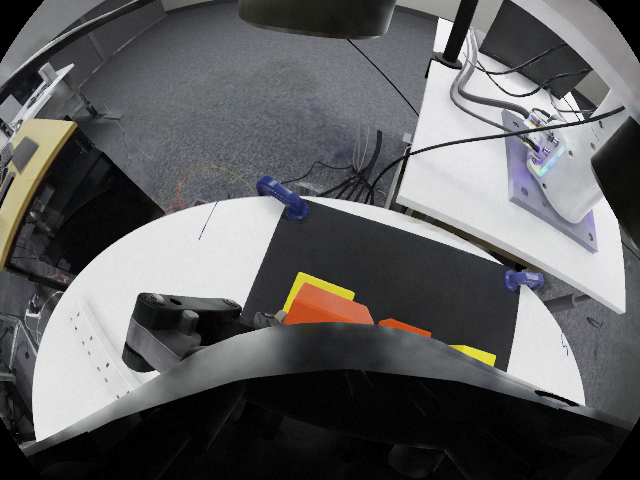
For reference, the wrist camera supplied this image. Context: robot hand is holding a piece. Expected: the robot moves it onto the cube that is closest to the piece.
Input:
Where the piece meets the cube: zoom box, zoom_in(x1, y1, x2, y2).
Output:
zoom_in(240, 250, 420, 430)
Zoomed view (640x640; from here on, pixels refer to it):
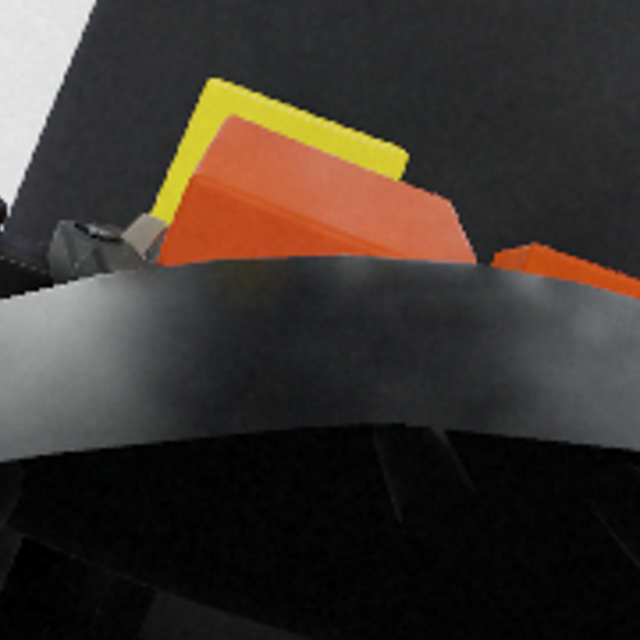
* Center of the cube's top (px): [268, 213]
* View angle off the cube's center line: 5 deg
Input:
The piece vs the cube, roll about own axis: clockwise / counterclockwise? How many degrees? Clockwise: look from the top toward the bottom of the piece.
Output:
Clockwise, 2 deg
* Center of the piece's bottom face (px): [295, 262]
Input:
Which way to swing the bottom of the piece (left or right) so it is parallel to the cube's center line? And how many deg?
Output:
Unclear from this view: probably between 13 deg left and 27 deg right. A closer look or another angle would help.
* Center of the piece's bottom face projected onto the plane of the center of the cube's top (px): [295, 263]
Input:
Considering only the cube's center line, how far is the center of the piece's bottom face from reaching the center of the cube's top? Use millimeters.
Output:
Unclear from nearly end-on: about 4 to 25 mm. A look from the side would help.
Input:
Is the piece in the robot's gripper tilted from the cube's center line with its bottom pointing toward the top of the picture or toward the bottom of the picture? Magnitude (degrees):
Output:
Can't tell exactly from this view: probably between 42 deg up and 2 deg up. I'd look again from closer, or from another side.
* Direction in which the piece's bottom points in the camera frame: [0.06, -0.03, 1.00]
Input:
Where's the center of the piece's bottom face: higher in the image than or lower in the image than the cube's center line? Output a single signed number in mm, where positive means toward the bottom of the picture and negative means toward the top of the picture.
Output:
11.4
